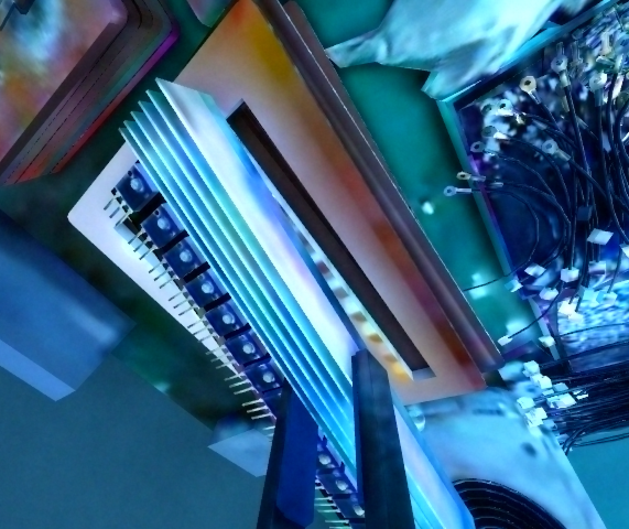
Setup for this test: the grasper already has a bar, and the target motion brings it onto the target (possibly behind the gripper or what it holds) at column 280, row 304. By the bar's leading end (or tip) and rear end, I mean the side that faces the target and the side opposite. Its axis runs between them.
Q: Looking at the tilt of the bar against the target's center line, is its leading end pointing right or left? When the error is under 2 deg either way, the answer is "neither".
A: Right
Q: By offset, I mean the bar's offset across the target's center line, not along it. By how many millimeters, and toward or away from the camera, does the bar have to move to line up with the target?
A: 19 mm away from the camera.
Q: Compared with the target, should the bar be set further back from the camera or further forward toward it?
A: Further back
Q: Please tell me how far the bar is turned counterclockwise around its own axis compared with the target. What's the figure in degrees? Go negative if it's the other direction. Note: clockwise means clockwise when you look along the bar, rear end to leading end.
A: 0
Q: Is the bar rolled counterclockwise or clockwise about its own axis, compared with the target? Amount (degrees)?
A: 0 deg
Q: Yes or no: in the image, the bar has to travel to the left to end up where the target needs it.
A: Yes
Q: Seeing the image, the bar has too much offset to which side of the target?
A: The right
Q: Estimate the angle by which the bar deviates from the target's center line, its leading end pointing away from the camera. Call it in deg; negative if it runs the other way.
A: 9
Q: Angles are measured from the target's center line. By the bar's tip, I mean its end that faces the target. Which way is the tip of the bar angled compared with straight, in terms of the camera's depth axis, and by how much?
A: Away from the camera, 9°
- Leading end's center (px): (296, 350)
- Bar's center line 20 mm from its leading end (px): (284, 373)
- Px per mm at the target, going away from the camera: 0.9
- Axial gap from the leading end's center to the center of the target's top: 53 mm
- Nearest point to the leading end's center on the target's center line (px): (261, 360)
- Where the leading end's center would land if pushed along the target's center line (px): (309, 294)
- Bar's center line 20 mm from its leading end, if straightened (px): (289, 380)
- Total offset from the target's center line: 26 mm
